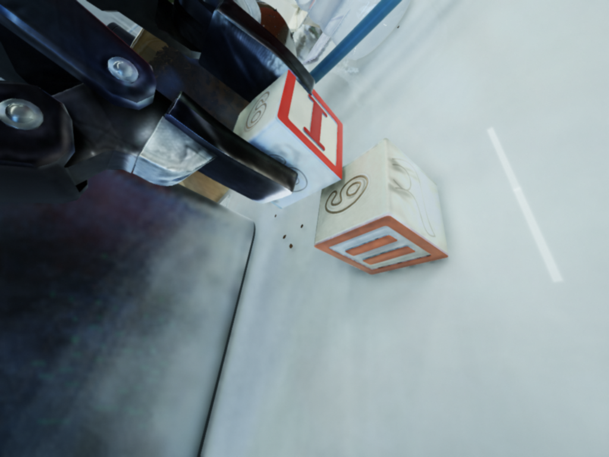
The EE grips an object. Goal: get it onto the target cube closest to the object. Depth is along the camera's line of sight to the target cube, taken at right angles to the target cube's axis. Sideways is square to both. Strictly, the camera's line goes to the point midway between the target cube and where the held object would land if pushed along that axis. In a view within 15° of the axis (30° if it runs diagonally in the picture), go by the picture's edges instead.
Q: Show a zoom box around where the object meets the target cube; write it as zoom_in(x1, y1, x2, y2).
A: zoom_in(160, 70, 420, 330)
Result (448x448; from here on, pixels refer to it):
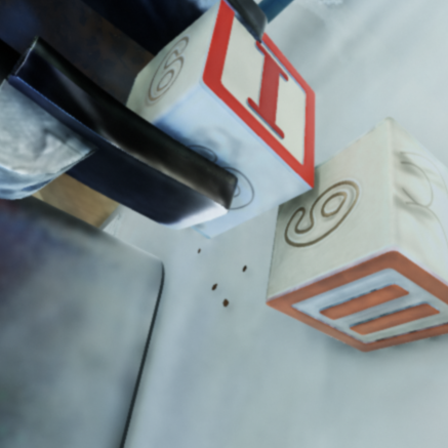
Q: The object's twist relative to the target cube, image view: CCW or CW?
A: CCW
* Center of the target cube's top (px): (323, 213)
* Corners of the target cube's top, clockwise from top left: (279, 190), (390, 113), (395, 249), (262, 304)
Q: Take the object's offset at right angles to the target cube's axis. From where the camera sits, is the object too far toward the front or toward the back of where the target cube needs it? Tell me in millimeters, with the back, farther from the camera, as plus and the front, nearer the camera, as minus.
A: +24 mm
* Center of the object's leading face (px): (261, 168)
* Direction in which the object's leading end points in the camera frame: [0.68, 0.43, 0.59]
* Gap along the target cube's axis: 6 mm
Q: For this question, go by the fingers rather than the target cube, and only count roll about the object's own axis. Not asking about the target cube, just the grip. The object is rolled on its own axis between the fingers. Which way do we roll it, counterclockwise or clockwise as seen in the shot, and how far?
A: Clockwise, 13°
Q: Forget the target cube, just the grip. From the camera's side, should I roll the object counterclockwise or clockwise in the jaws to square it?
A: clockwise
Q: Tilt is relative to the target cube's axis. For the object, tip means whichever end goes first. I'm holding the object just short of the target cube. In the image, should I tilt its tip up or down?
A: Up
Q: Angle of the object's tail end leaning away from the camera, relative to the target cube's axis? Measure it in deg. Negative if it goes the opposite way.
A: -7
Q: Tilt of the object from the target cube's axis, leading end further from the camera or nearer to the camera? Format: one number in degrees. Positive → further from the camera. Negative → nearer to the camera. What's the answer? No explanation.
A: +7
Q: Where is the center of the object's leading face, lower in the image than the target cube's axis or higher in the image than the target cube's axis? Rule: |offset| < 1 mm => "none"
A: none
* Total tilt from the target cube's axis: 9°
